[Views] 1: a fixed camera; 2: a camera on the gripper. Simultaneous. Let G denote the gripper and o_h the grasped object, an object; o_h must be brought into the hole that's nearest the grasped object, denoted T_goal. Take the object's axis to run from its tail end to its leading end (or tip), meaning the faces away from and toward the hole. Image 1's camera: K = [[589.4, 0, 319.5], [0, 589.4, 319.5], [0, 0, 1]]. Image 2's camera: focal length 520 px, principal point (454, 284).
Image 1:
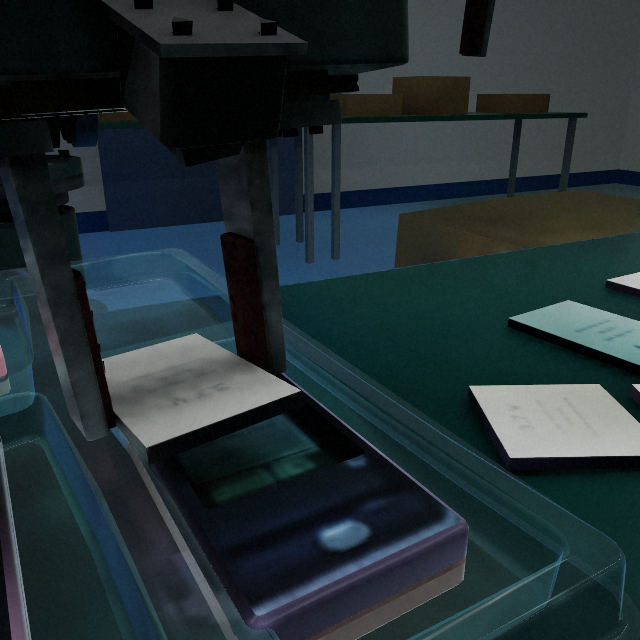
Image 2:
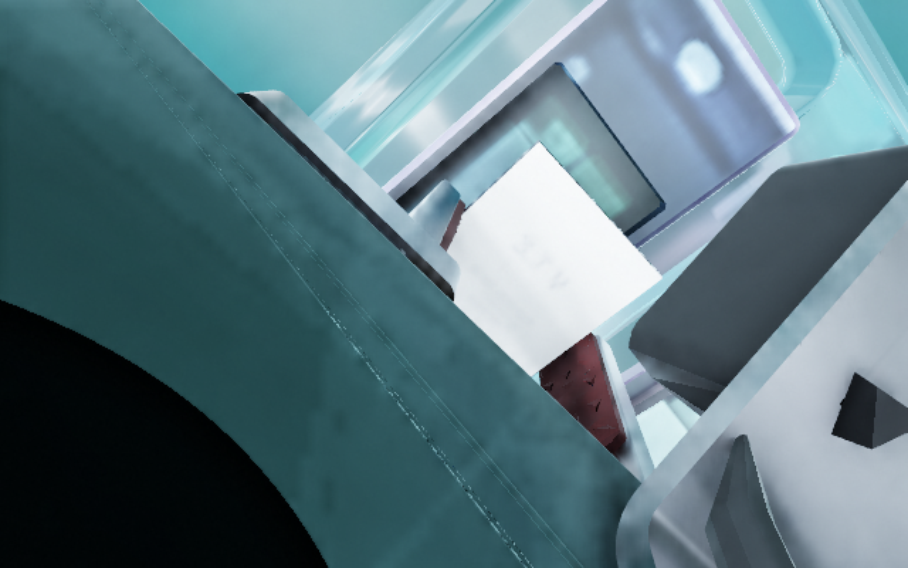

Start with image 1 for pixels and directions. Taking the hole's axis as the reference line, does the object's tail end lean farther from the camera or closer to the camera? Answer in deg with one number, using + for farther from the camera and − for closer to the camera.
4
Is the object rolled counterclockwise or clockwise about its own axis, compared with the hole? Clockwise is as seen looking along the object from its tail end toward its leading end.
counterclockwise
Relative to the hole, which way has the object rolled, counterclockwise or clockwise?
counterclockwise
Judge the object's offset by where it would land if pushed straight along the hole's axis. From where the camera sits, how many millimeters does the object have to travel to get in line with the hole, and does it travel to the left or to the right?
15.1 mm, to the right
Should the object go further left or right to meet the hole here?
right
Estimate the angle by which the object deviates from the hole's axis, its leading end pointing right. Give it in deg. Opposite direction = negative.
4
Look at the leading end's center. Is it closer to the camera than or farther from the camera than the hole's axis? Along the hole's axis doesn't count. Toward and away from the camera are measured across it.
farther
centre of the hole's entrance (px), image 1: (235, 417)
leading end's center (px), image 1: (179, 392)
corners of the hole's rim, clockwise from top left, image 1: (126, 387), (253, 357), (368, 453), (205, 512)
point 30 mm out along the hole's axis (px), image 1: (229, 318)
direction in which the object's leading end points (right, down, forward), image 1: [0.09, 0.95, 0.31]
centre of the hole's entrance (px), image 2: (499, 227)
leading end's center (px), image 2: (492, 298)
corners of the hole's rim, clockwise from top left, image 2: (341, 245), (559, 56), (670, 207), (450, 368)
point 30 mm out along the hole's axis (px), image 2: (499, 255)
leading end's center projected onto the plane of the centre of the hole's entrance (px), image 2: (492, 291)
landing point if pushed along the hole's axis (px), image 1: (181, 410)
